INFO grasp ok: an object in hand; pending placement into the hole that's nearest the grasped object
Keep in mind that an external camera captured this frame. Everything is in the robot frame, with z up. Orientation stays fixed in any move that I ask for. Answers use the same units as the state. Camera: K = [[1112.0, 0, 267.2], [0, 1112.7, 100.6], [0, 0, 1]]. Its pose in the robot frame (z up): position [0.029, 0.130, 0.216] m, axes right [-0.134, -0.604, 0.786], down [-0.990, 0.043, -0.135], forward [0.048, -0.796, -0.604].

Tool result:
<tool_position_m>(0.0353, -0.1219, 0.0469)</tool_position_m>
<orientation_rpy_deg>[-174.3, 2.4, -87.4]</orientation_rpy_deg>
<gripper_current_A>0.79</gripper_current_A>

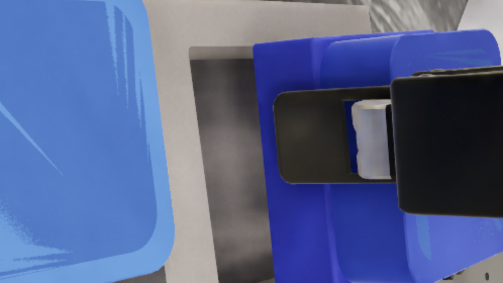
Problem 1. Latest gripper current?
0.79 A
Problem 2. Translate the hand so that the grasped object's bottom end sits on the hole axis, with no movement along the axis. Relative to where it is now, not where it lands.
(-0.0013, 0.0132, 0.0000)
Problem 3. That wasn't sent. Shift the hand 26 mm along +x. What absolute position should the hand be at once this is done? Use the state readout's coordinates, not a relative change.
(0.0613, -0.1219, 0.0469)
